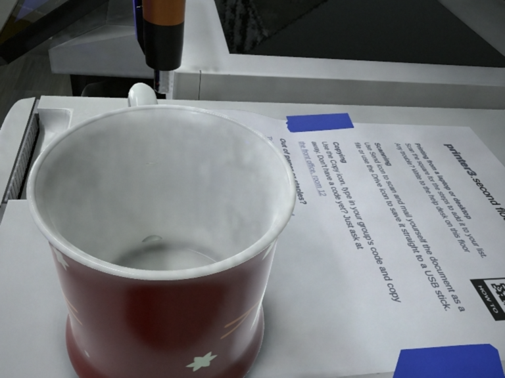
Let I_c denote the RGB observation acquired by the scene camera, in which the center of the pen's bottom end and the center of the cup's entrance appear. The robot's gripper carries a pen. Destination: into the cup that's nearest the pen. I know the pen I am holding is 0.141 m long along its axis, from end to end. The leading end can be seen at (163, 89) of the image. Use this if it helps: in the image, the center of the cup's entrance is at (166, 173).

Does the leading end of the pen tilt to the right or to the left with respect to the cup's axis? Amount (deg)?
0°
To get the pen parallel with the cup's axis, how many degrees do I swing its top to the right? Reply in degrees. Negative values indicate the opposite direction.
0
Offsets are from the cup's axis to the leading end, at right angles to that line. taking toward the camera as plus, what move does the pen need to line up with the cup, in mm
+5 mm
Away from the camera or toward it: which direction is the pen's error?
Away from the camera.
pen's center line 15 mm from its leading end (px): (163, 45)
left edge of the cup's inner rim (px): (35, 170)
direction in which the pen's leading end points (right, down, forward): [-0.13, 0.74, 0.66]
